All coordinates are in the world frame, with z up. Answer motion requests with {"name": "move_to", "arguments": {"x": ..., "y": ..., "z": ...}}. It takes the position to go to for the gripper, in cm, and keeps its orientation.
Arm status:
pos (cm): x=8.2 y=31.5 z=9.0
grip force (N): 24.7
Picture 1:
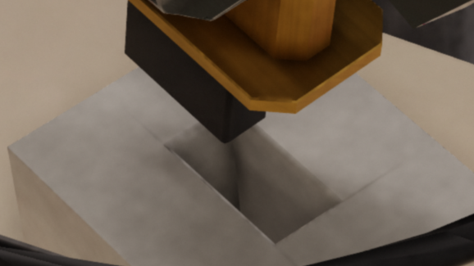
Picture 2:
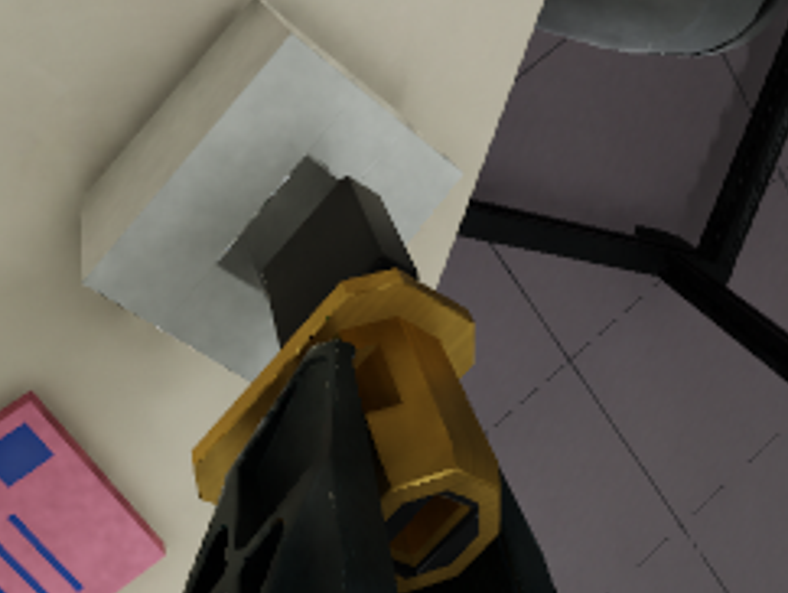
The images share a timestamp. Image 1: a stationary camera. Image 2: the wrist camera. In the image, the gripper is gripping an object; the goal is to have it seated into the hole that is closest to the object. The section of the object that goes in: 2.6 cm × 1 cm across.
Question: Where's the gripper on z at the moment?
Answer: 9.0
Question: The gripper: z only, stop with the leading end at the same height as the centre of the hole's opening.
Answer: {"name": "move_to", "arguments": {"x": 8.2, "y": 31.5, "z": 7.1}}
